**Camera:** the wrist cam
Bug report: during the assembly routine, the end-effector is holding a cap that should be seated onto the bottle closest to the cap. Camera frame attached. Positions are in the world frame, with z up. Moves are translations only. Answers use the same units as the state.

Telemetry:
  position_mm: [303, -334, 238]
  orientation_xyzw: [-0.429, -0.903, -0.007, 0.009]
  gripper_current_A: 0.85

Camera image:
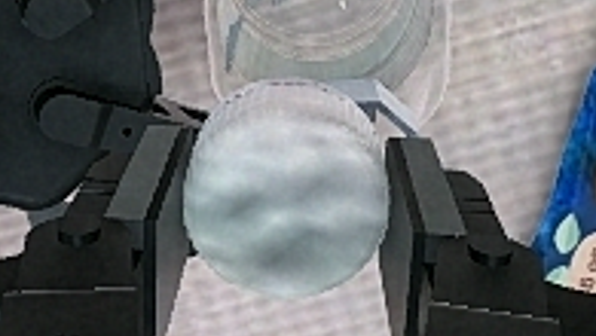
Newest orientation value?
[-0.429, -0.903, -0.007, 0.009]

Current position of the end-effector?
[303, -334, 238]

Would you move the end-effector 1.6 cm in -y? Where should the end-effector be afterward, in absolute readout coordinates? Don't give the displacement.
[303, -350, 238]
